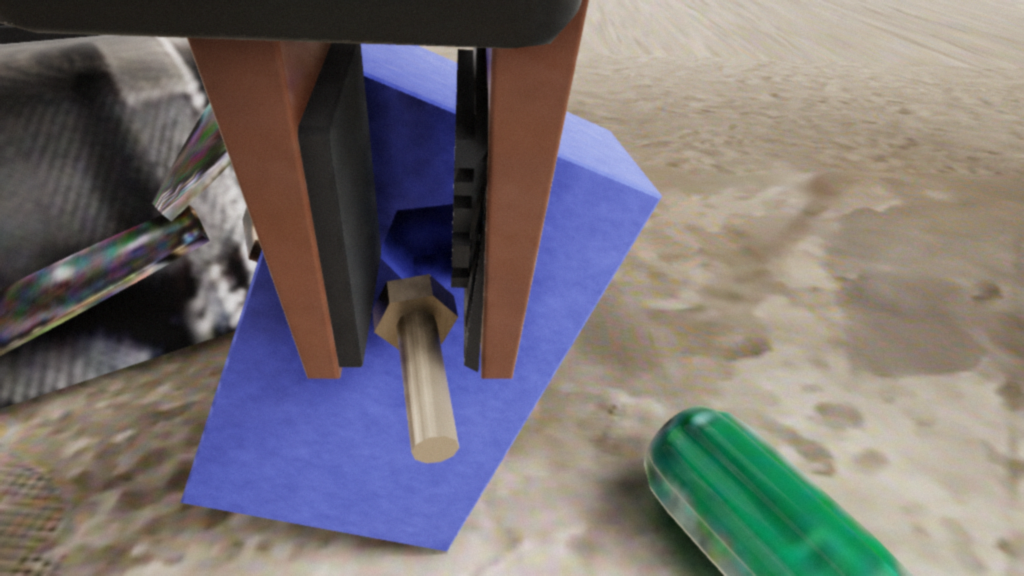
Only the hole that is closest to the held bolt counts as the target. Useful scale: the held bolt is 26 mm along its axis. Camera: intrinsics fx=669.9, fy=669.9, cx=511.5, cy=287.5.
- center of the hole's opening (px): [433, 249]
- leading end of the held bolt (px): [413, 303]
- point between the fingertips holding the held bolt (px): [417, 306]
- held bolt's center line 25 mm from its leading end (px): [434, 443]
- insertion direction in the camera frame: [-0.14, -0.52, 0.84]
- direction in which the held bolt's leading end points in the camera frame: [-0.21, -0.69, 0.70]
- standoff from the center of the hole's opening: 15.7 mm
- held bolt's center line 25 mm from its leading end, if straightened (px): [415, 415]

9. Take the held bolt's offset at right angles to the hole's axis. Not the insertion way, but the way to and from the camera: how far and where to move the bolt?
0.7 mm closer to the camera

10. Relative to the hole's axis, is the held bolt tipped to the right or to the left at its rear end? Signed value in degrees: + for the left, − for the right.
-5

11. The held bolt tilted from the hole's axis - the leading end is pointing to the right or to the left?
left

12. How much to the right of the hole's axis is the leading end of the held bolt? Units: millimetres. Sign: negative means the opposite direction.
-3.6

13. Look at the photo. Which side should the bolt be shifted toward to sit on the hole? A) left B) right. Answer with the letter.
B

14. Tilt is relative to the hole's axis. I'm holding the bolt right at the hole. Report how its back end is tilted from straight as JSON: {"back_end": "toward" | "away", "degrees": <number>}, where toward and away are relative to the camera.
{"back_end": "away", "degrees": 13}

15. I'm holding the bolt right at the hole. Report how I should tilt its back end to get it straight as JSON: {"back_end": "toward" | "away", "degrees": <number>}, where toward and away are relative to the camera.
{"back_end": "toward", "degrees": 13}
